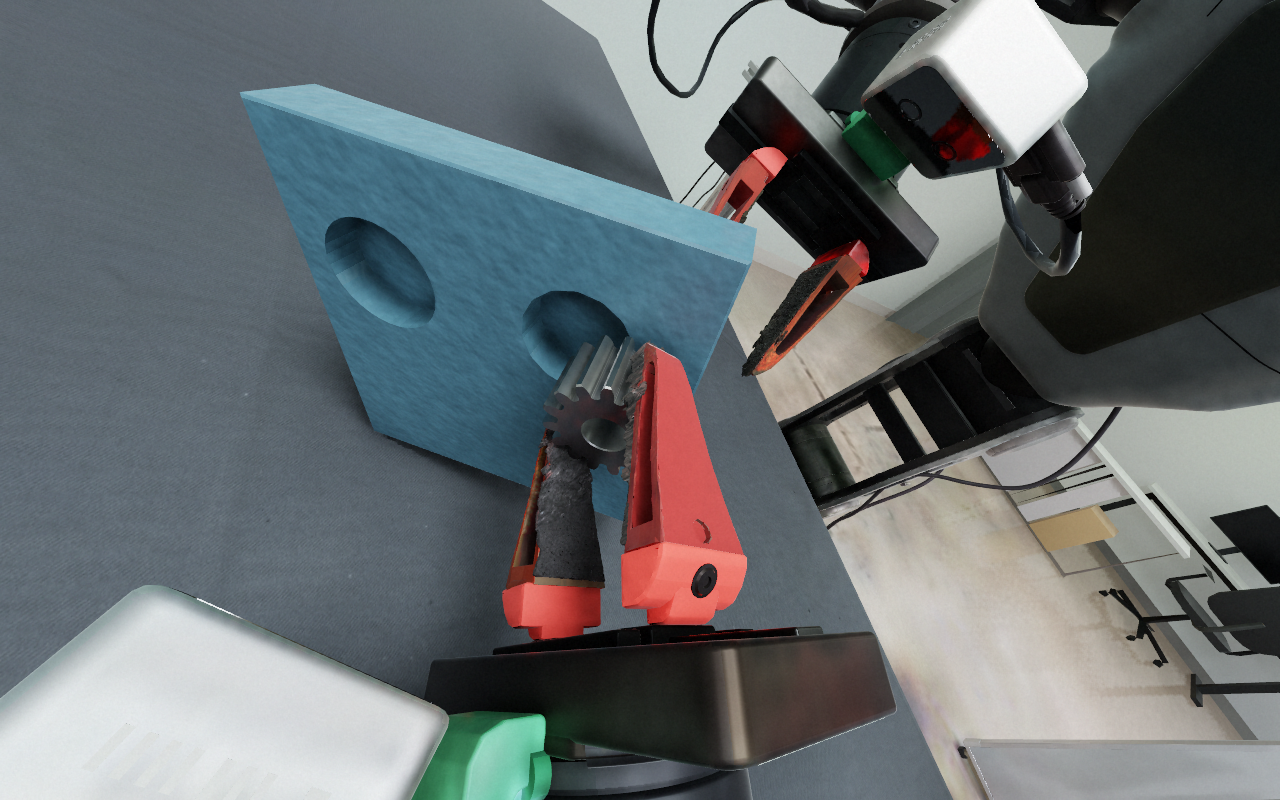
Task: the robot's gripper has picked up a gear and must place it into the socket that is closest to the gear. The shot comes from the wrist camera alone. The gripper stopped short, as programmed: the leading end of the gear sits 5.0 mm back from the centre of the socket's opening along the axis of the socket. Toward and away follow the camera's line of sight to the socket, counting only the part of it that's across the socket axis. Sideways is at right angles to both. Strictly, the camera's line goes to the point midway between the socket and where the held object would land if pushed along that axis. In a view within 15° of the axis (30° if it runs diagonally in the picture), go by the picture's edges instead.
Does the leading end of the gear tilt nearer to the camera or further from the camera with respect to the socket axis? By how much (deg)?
nearer, 1°

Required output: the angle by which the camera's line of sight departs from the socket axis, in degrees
42°

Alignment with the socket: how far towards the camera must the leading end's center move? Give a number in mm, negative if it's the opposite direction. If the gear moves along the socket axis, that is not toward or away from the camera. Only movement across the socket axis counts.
+0.1

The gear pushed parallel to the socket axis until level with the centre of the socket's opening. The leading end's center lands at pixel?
[628, 375]

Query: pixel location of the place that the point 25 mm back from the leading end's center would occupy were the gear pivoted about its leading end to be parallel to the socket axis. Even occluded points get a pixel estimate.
[602, 432]

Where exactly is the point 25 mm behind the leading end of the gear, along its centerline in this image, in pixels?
[605, 434]

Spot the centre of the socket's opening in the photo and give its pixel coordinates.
[576, 345]

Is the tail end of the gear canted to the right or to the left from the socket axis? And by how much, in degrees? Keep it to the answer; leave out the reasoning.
right, 3°

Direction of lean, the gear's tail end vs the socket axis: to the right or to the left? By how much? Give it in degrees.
right, 3°

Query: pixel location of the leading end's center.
[624, 383]

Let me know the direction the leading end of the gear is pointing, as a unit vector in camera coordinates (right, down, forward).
[0.22, -0.68, 0.70]

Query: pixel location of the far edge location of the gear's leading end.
[603, 415]

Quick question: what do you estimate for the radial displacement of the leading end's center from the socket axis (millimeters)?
21.6 mm
